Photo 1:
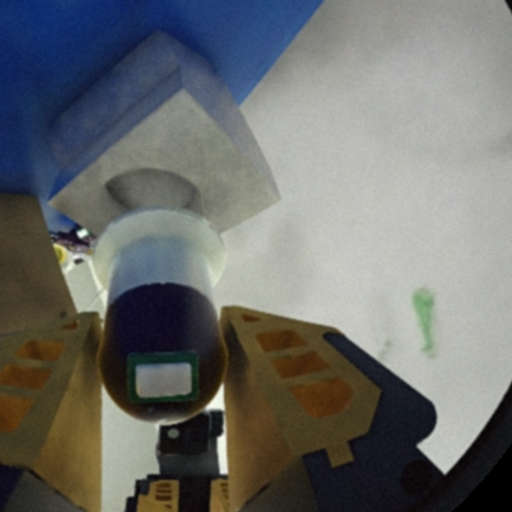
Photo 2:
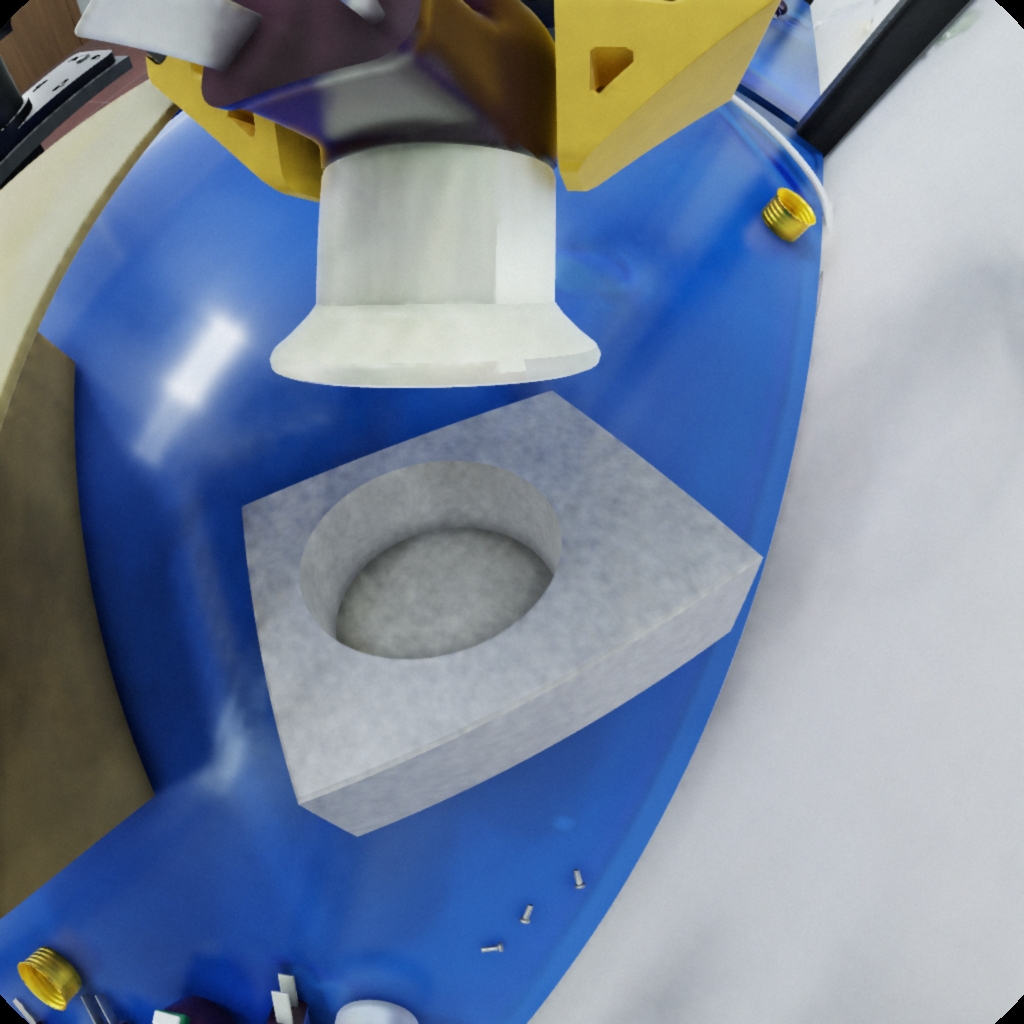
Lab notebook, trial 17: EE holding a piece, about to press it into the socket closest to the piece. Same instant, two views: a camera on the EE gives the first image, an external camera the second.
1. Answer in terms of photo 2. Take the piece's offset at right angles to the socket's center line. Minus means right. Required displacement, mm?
8.3 mm

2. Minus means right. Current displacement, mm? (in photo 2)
-8.3 mm

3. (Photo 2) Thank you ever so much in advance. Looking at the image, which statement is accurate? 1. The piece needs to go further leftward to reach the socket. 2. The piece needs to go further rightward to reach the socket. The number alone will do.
1

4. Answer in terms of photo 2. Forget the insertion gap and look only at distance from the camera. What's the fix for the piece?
Move it toward the camera.

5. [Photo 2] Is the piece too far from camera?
Yes

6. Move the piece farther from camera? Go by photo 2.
No

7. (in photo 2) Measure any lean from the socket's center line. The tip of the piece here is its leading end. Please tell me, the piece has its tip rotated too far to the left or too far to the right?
Too far to the left.

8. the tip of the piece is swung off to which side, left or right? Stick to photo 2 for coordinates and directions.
left

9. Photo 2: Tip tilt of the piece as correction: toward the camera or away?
As correction, the tip should be tilted 12.6° away from the camera.

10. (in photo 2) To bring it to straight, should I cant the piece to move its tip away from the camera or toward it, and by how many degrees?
Tip away from the camera, 12.6°

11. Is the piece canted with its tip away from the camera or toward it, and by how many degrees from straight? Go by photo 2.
Tip toward the camera, 12.6°
